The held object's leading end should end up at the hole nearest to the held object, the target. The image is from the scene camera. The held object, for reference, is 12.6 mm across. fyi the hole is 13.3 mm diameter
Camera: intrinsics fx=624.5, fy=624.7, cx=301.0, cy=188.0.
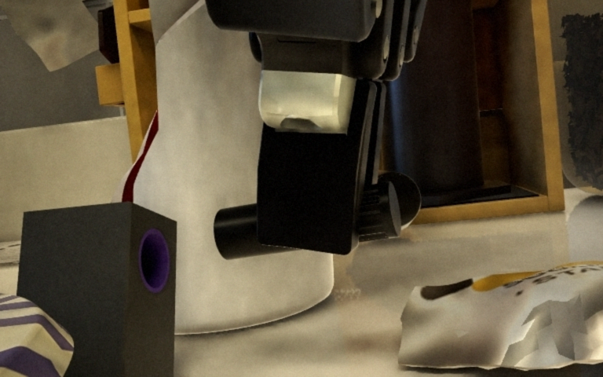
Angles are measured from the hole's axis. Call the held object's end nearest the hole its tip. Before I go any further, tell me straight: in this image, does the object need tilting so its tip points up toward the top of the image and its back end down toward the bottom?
Yes
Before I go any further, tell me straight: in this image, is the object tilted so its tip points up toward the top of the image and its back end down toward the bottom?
No
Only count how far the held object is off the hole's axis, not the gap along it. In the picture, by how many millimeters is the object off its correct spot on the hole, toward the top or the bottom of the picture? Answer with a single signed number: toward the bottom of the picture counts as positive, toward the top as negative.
-4.9 mm
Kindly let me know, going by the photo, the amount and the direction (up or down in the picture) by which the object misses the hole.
Up, 4.9 mm
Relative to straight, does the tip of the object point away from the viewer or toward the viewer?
away
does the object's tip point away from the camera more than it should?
yes
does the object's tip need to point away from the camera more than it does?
no
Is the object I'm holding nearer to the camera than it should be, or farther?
It's farther than it should be.
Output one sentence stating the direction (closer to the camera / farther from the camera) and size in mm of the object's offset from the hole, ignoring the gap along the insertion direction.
The object is 5.4 mm farther from the camera.
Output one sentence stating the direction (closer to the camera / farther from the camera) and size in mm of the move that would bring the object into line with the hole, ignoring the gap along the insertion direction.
Move it 5.4 mm closer to the camera.
